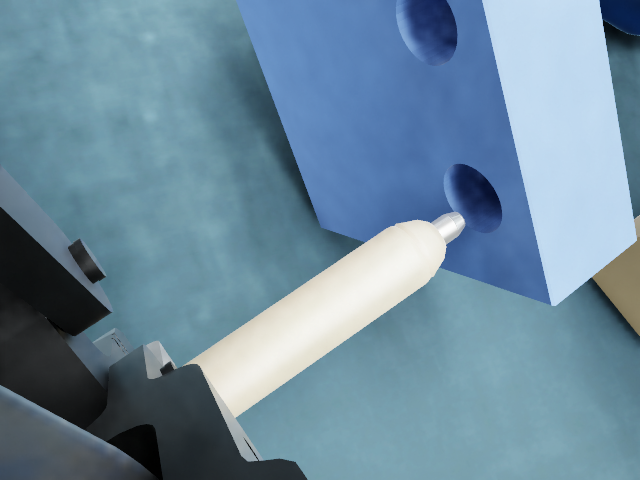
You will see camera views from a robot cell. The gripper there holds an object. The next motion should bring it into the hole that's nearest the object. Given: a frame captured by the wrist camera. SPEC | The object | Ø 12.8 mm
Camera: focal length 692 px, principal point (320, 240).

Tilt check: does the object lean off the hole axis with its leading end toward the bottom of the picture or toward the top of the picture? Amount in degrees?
1° up

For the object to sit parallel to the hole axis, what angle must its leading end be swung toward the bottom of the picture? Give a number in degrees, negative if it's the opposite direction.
+1

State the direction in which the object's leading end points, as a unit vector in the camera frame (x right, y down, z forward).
[0.82, -0.54, 0.19]

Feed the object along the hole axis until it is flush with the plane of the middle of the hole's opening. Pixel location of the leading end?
(477, 206)

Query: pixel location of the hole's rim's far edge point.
(453, 211)

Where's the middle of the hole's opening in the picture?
(471, 199)

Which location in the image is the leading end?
(460, 218)

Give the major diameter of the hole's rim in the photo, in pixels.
78

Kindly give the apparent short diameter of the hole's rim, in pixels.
46

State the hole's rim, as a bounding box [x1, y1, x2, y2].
[443, 163, 502, 233]

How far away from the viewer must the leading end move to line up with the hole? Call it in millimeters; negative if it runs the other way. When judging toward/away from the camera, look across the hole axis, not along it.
+0.2

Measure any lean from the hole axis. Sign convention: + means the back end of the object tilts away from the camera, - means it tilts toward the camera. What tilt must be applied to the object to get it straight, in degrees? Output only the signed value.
-12

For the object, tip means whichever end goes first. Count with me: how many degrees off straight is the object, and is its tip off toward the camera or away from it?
12 degrees, toward the camera.

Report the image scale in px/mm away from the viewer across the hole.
3.0
